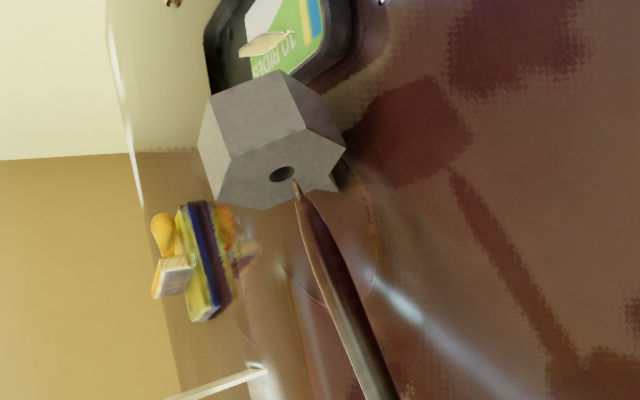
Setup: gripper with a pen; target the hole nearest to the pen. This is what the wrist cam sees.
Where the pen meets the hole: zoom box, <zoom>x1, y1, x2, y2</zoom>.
<zoom>210, 100, 380, 270</zoom>
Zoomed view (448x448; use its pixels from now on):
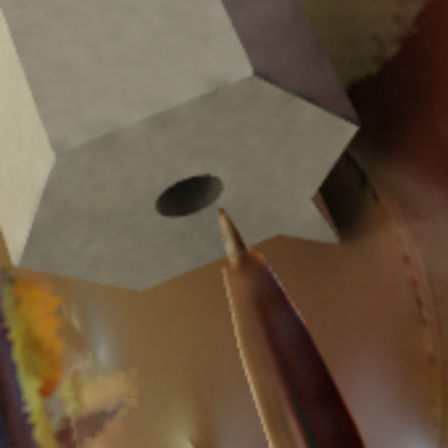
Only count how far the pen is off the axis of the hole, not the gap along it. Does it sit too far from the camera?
No.
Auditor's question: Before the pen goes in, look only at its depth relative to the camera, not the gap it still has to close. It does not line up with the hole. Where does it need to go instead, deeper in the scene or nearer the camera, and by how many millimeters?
Deeper in the scene, 8 mm
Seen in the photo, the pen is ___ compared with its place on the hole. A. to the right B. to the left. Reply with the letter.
A
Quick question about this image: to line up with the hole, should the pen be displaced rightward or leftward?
It should be displaced leftward.
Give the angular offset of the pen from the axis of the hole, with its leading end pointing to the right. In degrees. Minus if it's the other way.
0.7
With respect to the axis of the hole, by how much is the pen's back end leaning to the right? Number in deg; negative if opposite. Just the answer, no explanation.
-0.7
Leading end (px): (220, 209)
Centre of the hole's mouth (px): (189, 196)
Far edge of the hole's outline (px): (196, 212)
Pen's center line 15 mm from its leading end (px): (260, 307)
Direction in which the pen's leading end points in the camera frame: [-0.36, -0.84, 0.40]
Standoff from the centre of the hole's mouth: 8 mm
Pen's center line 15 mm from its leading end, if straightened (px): (261, 306)
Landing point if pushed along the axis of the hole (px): (200, 161)
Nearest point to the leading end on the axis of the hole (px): (209, 243)
